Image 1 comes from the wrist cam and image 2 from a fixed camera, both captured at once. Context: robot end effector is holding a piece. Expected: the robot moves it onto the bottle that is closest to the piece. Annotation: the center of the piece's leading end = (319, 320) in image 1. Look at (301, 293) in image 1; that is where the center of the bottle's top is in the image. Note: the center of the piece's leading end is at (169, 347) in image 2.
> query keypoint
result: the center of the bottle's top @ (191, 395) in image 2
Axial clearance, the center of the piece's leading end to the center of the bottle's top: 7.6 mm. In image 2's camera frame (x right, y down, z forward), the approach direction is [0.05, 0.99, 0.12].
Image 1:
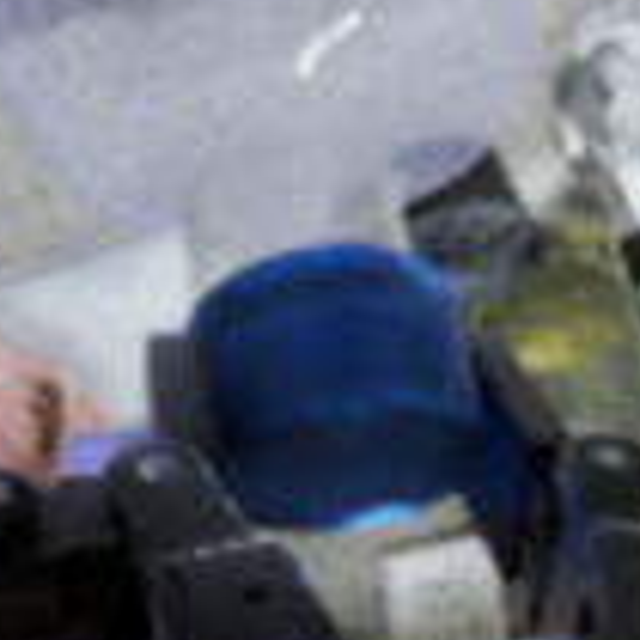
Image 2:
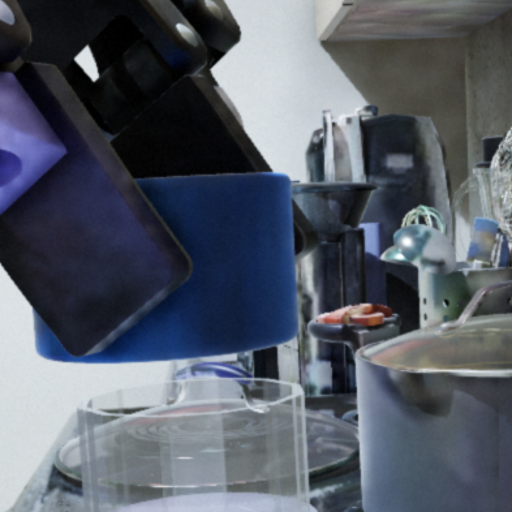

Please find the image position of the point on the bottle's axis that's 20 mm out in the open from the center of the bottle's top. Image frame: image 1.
(315, 406)
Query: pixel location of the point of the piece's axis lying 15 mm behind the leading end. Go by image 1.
(332, 408)
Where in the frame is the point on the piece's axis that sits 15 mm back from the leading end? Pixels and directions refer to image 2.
(162, 253)
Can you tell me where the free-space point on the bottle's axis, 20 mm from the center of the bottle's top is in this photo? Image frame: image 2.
(183, 270)
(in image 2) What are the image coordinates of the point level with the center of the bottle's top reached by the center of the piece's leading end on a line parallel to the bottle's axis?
(172, 394)
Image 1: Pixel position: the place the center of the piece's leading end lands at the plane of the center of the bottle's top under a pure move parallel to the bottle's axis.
(313, 279)
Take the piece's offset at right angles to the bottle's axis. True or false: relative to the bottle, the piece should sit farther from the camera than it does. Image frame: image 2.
False
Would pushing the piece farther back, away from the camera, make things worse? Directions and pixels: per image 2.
Yes
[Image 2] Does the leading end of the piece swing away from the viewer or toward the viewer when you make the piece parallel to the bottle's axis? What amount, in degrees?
1 degree away
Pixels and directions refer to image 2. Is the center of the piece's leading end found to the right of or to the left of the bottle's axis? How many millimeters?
3 mm left
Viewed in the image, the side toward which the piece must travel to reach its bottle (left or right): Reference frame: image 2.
Right
